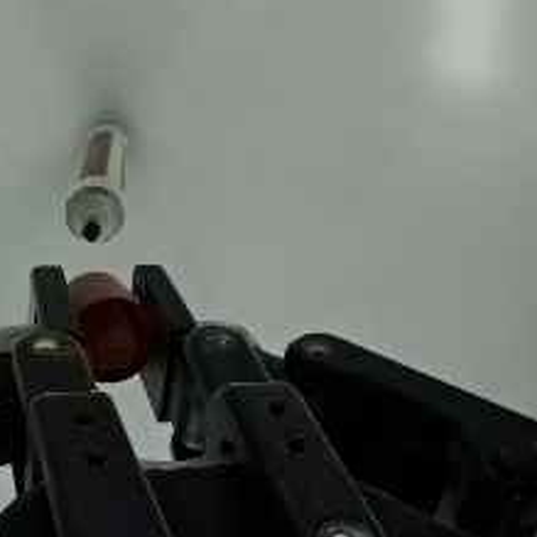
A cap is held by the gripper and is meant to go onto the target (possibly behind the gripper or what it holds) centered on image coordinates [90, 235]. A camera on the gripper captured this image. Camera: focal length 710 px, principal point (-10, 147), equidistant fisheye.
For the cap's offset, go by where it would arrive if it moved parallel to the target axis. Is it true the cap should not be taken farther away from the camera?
Yes
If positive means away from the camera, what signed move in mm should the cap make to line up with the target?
-10.4 mm
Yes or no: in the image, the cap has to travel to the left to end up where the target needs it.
Yes
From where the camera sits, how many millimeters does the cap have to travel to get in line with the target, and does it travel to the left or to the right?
3.8 mm, to the left
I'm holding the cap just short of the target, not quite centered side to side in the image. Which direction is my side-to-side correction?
Leftward.
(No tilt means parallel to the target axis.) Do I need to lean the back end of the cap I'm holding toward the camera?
No.
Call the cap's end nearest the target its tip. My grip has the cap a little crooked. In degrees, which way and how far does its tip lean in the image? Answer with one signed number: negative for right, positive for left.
11°
